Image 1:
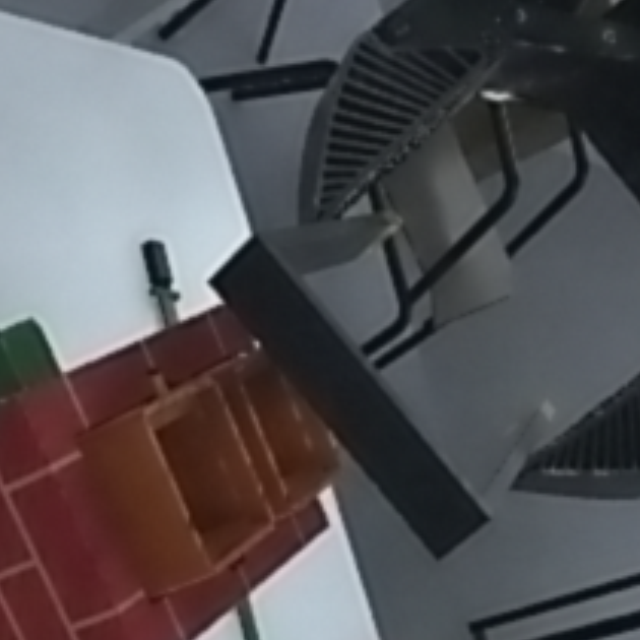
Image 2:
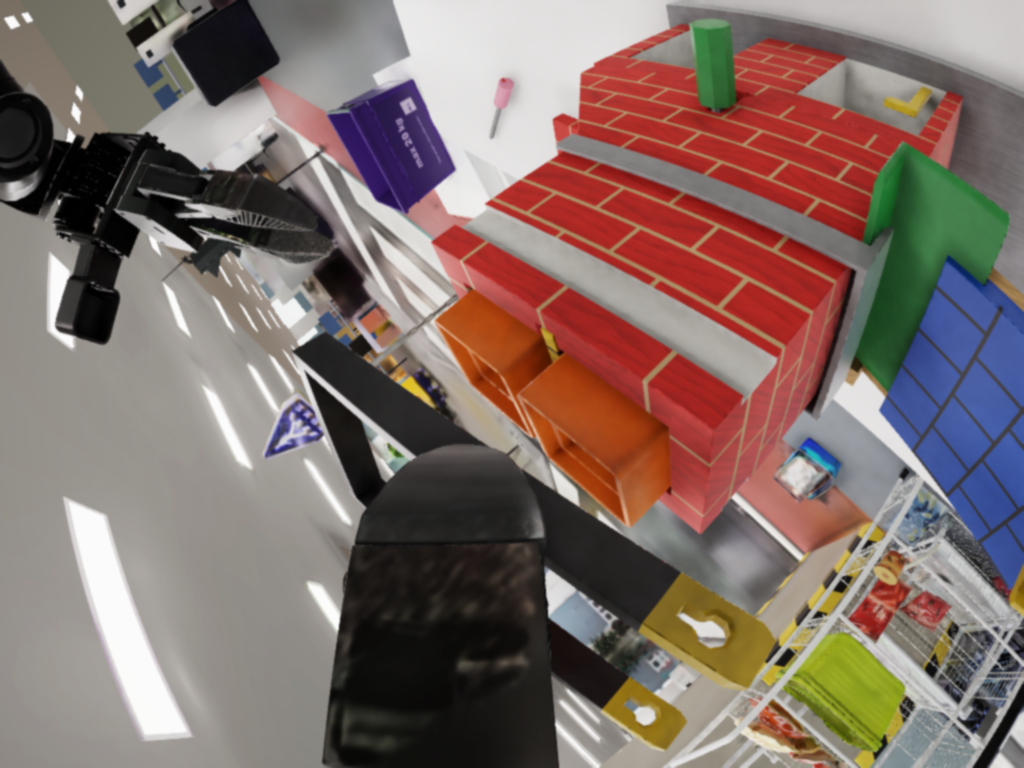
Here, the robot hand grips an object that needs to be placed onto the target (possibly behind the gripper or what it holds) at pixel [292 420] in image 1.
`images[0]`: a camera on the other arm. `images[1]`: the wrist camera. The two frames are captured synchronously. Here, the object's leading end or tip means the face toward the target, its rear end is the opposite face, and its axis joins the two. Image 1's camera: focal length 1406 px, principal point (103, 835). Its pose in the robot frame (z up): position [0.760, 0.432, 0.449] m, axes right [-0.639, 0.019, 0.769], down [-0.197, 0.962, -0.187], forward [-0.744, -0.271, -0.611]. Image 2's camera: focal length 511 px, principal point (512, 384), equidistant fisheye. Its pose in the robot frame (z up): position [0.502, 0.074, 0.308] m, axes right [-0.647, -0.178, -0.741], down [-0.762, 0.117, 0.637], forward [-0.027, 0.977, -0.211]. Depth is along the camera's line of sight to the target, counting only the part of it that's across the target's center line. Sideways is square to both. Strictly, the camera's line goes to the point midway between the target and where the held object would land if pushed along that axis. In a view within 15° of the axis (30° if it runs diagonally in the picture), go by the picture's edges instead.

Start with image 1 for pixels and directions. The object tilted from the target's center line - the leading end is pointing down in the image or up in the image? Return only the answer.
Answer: Down
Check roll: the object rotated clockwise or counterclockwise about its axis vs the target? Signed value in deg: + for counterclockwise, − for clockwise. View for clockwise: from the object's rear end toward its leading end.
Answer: 0
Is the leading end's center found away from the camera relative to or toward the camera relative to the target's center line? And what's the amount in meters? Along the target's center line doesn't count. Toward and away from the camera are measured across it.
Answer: Toward, 0.0005 m
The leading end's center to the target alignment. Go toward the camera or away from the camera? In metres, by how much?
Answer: Away, 0.0005 m
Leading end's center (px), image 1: (392, 375)
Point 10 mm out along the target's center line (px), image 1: (324, 406)
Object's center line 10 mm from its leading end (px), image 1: (422, 348)
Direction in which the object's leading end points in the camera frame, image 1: [-0.67, 0.52, 0.53]
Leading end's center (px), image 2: (498, 531)
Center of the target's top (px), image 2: (575, 465)
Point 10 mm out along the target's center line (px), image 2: (551, 487)
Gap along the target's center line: 0.0305 m
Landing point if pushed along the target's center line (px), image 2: (573, 463)
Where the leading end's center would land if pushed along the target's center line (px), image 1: (291, 419)
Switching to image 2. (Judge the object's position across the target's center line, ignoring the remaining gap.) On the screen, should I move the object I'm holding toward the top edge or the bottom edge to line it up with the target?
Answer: bottom
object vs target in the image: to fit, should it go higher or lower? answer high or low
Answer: low
